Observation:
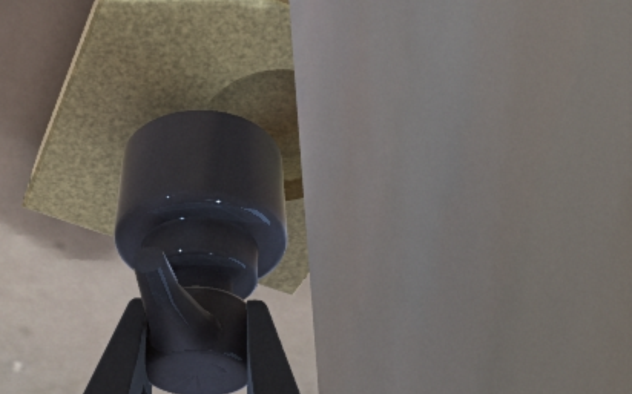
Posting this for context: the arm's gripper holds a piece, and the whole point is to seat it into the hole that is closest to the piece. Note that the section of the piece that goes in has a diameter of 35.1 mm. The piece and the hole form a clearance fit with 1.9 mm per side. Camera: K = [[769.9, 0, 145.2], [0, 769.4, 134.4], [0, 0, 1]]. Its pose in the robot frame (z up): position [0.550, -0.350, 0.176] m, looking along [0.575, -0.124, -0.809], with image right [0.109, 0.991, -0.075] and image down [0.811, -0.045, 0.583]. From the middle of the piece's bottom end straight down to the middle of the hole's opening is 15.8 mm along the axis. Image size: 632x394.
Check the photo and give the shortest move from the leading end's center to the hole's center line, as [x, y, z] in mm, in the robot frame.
[5.5, 17.6, 0.0]
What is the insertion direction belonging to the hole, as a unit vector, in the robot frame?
[0.00, 0.00, -1.00]
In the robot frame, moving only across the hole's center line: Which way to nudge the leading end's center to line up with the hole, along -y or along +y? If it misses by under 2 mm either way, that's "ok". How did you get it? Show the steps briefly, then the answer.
Move right ≈ 17.6 mm, along [0.00, 1.00, 0.00]
Move to the far side ≈ 5.4 mm, along [1.00, 0.00, 0.00]
y: 17.6 × 1.0 + 5.4 × 0.0 = 17.6 mm
=> +y
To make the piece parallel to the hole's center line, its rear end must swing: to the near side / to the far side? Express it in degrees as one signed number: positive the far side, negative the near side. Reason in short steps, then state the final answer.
Leading end at [201, 164]
30 mm back along its center line: [198, 282]
If it were straight, that would be at [199, 261]
The difference has a component of 23.5 px to the far side
At about 3.68 px/mm, that's 23.5 / 3.68 = 6.4 mm
Its rear end leans asin(6.4 / 30) = 12° that way, so its leading end points to the near side
=> -12
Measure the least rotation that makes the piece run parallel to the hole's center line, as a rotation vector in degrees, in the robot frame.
[-1, -12, 0]
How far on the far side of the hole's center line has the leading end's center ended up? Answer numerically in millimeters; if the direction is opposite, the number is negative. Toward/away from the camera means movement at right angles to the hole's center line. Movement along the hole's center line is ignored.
-5.4
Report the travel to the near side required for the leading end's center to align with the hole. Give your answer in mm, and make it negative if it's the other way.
-5.4
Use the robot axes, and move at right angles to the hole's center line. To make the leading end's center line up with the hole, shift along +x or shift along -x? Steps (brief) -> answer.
Move right ≈ 17.6 mm, along [0.00, 1.00, 0.00]
Move to the far side ≈ 5.4 mm, along [1.00, 0.00, 0.00]
x: 17.6 × 0.0 + 5.4 × 1.0 = 5.4 mm
=> +x
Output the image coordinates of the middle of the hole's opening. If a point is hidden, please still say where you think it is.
[277, 139]
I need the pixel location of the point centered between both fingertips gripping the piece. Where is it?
[198, 316]
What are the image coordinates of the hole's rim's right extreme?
[361, 136]
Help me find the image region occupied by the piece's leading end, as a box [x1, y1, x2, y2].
[123, 109, 281, 212]
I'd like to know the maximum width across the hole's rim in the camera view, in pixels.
165
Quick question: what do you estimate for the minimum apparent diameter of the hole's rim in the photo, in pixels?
131
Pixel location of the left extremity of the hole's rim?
[195, 142]
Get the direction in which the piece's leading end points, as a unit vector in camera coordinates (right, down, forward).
[0.07, -0.74, 0.67]
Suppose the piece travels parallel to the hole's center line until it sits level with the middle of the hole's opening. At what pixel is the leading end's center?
[202, 124]
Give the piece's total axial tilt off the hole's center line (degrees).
12
